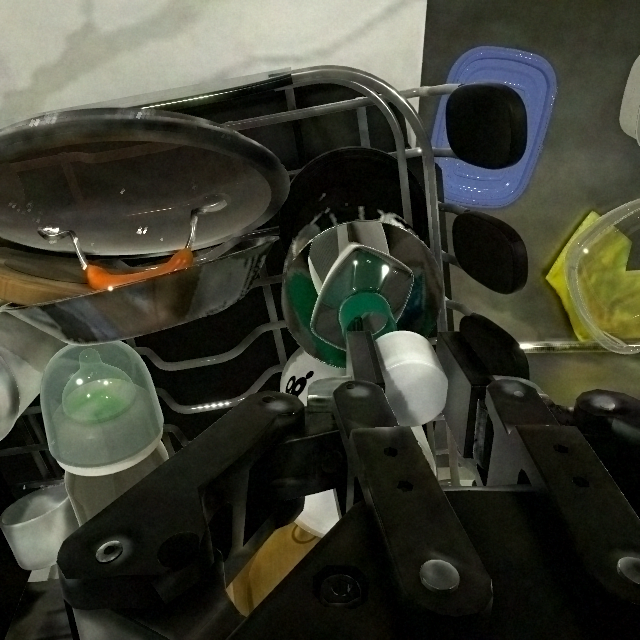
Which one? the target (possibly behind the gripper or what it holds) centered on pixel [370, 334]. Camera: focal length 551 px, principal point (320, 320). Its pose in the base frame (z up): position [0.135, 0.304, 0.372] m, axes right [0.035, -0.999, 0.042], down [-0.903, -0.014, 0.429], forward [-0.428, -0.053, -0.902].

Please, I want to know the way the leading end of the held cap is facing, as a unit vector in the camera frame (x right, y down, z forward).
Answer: [-0.05, -0.44, 0.89]

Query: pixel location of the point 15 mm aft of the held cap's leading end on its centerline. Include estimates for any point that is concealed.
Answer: (408, 390)

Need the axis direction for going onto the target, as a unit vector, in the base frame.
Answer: [0.00, 0.00, -1.00]

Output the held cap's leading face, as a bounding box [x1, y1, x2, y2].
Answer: [361, 330, 435, 394]

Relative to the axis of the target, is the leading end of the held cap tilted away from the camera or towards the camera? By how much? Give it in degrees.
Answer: Towards, 1°

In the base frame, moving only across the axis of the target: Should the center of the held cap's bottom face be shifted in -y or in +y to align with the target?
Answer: +y

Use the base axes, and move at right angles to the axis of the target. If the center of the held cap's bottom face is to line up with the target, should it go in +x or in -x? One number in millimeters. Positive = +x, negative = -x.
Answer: -5.9

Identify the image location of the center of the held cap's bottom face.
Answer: (398, 363)

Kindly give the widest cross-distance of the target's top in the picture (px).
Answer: 55 px

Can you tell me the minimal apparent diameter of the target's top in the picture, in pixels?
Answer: 48 px

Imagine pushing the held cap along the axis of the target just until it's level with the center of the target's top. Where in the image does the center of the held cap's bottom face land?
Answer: (384, 320)

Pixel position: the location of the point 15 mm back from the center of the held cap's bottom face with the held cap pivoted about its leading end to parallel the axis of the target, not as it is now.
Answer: (407, 389)

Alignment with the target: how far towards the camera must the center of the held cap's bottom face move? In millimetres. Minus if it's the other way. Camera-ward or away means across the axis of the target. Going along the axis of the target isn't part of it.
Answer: -4.0

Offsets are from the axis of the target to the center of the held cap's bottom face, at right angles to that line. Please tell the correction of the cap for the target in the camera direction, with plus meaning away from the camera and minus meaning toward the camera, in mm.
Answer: +4.0 mm
